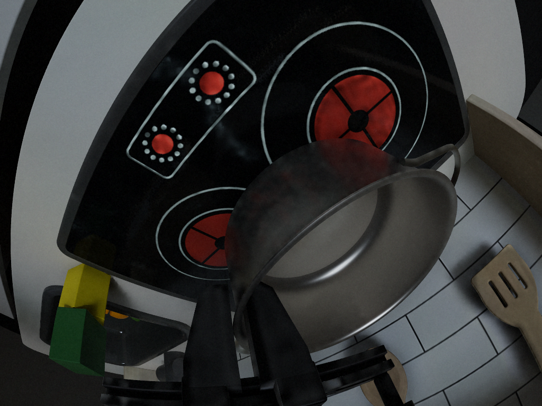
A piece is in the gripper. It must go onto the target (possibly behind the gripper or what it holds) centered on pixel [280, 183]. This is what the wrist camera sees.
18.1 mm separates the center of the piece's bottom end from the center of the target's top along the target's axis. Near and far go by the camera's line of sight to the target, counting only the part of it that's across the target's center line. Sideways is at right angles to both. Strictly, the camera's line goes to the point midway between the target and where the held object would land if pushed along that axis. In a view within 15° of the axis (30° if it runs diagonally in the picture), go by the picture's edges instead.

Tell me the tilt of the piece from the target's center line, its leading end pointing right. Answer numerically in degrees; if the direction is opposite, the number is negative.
-8
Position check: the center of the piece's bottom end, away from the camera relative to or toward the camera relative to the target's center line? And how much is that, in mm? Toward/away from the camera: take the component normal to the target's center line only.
24 mm away
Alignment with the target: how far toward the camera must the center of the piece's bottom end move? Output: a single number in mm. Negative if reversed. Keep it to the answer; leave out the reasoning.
+24
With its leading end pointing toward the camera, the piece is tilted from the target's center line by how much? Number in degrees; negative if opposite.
-3
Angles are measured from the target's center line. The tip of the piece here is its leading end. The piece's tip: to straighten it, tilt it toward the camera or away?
Toward, by 3°.
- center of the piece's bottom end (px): (315, 223)
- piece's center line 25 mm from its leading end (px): (337, 252)
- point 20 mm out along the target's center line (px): (291, 206)
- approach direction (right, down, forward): [-0.24, -0.64, 0.73]
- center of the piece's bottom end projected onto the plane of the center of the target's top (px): (305, 204)
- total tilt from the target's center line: 8°
